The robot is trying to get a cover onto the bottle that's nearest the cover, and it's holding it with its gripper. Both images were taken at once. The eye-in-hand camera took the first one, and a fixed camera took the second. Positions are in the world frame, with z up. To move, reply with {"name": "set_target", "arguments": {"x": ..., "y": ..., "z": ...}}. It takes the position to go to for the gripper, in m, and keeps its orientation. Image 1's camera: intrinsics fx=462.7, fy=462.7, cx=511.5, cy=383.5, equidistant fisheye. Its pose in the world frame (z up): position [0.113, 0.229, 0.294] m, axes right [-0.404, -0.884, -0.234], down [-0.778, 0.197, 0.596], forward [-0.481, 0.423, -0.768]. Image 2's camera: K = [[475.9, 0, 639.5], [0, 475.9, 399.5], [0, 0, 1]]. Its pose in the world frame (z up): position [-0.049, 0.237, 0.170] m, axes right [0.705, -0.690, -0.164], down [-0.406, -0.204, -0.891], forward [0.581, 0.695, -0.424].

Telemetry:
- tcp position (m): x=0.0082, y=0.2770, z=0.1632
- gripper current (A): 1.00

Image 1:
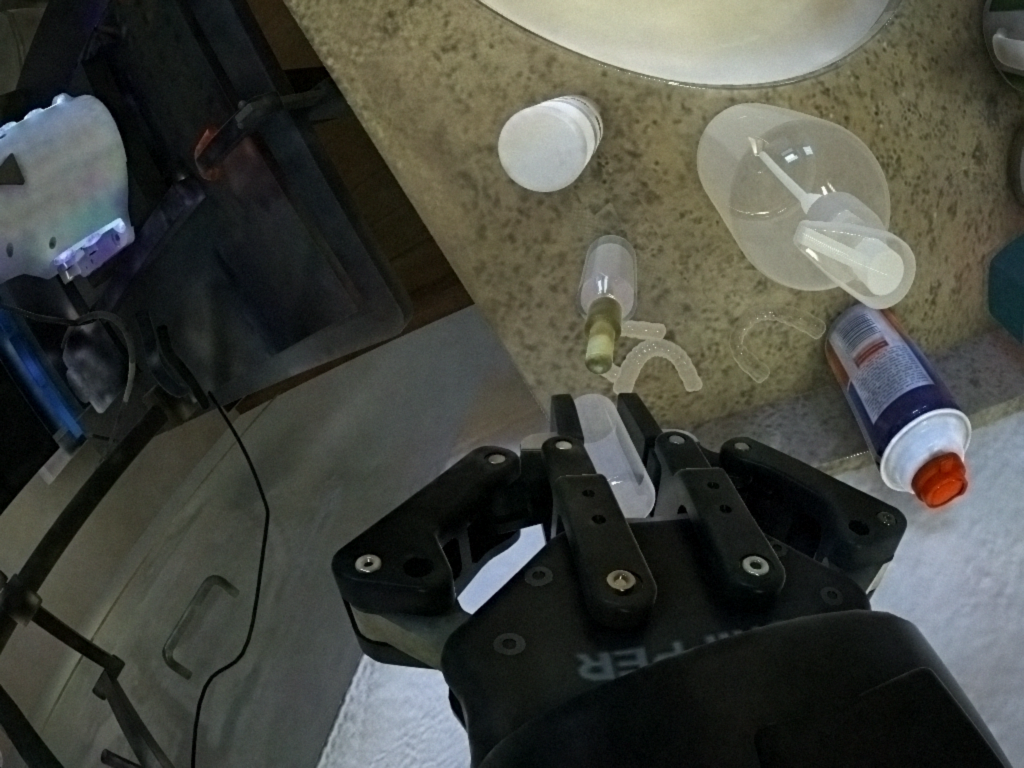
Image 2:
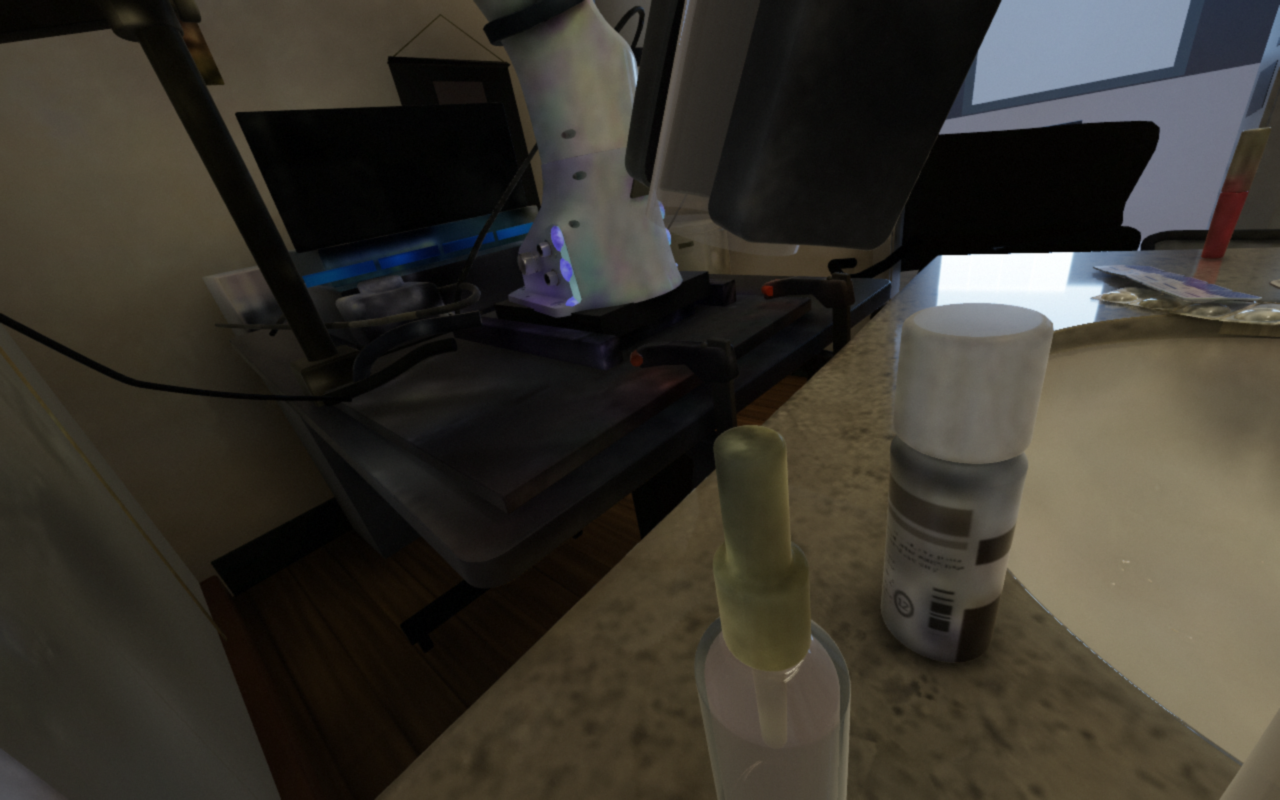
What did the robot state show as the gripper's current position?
x=0.0082, y=0.2770, z=0.1632
